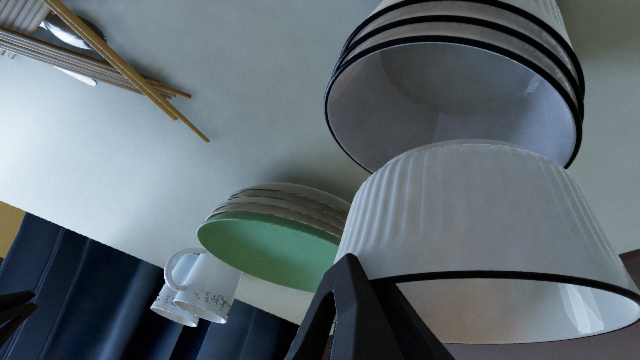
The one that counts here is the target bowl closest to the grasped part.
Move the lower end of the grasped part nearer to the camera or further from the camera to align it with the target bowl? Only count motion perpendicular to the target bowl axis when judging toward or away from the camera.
Nearer
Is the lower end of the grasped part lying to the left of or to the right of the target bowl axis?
Right
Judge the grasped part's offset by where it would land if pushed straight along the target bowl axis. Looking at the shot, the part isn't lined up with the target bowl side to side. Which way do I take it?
Left
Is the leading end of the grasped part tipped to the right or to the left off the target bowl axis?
Left
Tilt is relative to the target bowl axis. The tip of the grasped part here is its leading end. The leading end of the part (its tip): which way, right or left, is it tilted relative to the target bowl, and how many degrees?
Left, 13.8°
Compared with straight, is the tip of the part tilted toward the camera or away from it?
The tip is tilted 4.7° toward the camera.
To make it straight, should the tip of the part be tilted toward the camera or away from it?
The tip should be tilted 4.7° away from the camera.
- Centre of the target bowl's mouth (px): (440, 135)
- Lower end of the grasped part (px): (458, 183)
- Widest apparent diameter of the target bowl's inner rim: 246 px
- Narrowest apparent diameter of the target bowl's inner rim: 151 px
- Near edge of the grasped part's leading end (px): (473, 138)
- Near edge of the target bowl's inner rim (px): (457, 45)
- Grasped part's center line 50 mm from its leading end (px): (467, 299)
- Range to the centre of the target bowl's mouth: 22.3 cm
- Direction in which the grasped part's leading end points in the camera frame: [0.06, -0.89, 0.46]
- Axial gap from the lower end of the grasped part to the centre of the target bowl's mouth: 22.0 mm
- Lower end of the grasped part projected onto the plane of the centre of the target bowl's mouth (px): (466, 143)
